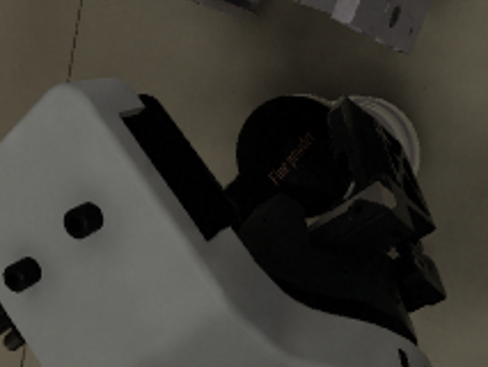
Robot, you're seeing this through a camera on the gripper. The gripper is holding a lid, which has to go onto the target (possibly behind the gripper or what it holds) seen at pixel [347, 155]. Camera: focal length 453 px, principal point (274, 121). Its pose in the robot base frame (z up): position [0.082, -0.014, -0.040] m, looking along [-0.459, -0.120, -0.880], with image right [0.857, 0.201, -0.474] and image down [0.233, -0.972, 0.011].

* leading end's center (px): (300, 153)
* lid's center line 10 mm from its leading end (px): (293, 157)
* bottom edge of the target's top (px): (359, 211)
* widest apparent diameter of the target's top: 113 px
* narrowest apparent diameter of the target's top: 105 px
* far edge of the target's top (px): (297, 165)
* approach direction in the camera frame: [0.47, -0.01, 0.88]

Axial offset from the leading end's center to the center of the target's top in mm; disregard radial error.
Hard to tell from this far: probably 0 to 18 mm. A closer look would help.
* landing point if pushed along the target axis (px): (306, 152)

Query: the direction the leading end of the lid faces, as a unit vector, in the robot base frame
[-0.14, 0.06, -0.99]

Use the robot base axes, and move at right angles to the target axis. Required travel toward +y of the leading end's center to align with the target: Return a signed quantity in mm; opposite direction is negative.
4

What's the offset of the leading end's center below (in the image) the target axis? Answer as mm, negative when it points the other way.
-5

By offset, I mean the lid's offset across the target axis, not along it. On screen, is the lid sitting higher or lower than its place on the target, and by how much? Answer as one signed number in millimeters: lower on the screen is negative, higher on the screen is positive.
+5 mm

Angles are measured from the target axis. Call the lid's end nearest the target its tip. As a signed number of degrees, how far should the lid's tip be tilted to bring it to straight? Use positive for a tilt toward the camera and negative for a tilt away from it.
+6°

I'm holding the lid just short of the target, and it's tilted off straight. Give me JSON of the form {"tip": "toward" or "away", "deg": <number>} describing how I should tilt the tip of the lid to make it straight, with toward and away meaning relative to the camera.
{"tip": "toward", "deg": 6}

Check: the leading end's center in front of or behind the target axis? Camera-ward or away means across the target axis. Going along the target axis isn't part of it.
behind

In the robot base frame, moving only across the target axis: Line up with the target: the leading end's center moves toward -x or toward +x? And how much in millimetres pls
19 mm +x
